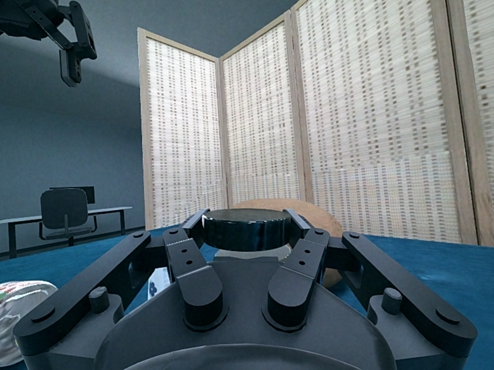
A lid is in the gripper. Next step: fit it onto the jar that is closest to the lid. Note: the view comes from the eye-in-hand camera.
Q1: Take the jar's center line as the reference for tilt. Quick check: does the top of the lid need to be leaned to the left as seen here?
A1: Yes.
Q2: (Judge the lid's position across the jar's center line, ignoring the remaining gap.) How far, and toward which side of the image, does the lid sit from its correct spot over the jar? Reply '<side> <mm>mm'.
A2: left 3.9mm
